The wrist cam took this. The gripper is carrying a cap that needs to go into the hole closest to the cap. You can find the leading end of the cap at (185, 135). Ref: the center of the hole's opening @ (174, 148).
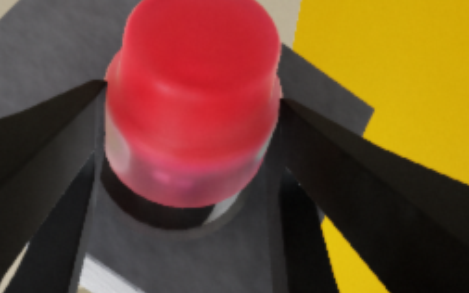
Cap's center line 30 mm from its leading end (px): (203, 28)
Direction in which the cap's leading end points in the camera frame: [-0.11, 0.62, 0.77]
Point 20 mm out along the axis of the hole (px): (203, 115)
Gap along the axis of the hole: 7.4 mm
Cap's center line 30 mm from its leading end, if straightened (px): (238, 72)
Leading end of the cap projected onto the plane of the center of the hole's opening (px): (175, 146)
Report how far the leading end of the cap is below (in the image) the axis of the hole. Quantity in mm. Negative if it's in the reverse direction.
-0.6
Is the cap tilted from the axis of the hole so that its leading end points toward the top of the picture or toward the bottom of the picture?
Down
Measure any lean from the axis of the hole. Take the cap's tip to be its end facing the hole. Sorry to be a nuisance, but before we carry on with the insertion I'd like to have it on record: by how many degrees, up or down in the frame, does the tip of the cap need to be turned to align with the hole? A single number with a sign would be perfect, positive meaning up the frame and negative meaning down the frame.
+16°
